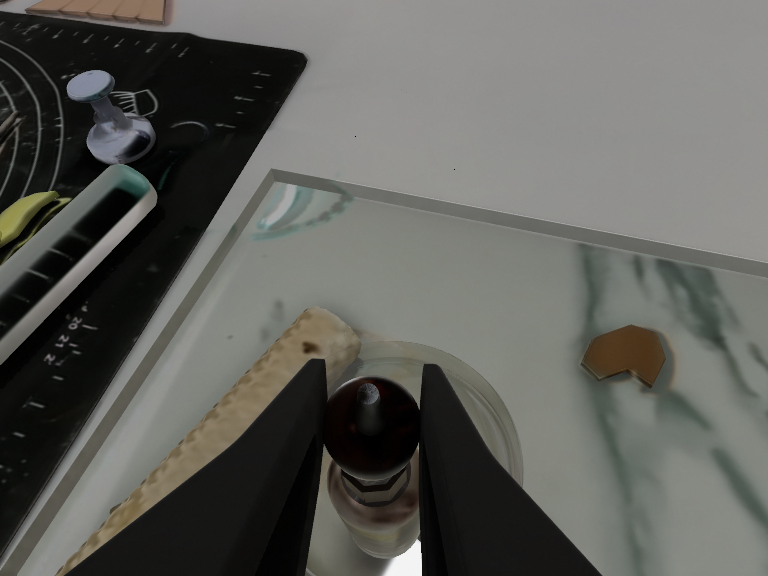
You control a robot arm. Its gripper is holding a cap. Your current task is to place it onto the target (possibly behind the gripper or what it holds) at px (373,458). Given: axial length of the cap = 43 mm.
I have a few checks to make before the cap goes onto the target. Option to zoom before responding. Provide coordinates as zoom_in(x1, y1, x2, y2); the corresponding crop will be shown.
zoom_in(240, 240, 570, 570)
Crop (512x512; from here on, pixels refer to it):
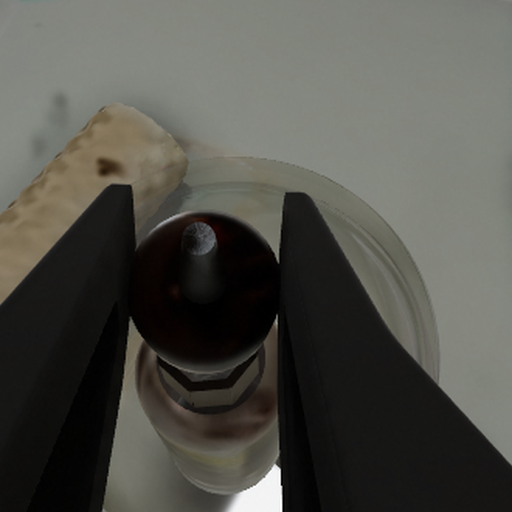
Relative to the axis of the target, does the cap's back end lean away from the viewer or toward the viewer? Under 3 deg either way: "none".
toward
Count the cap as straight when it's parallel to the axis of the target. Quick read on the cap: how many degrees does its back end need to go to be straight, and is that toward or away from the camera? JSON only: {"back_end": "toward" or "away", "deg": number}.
{"back_end": "away", "deg": 11}
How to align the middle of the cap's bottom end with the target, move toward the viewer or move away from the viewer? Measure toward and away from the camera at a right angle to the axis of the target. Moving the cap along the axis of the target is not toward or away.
toward
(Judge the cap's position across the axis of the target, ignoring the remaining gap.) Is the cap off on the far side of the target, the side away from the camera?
Yes
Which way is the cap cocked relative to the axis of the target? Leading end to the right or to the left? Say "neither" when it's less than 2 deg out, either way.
neither
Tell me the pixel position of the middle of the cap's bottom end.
(205, 300)
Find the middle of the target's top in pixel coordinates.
(207, 338)
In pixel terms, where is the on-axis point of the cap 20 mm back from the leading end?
(202, 277)
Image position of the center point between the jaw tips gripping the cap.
(207, 220)
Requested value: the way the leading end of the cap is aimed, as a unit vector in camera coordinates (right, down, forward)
[0.00, 0.40, 0.92]
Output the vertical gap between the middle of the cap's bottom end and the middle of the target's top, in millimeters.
5
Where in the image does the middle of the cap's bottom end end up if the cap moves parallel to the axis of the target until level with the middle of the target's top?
(207, 311)
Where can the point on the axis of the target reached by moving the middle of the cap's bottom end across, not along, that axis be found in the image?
(204, 328)
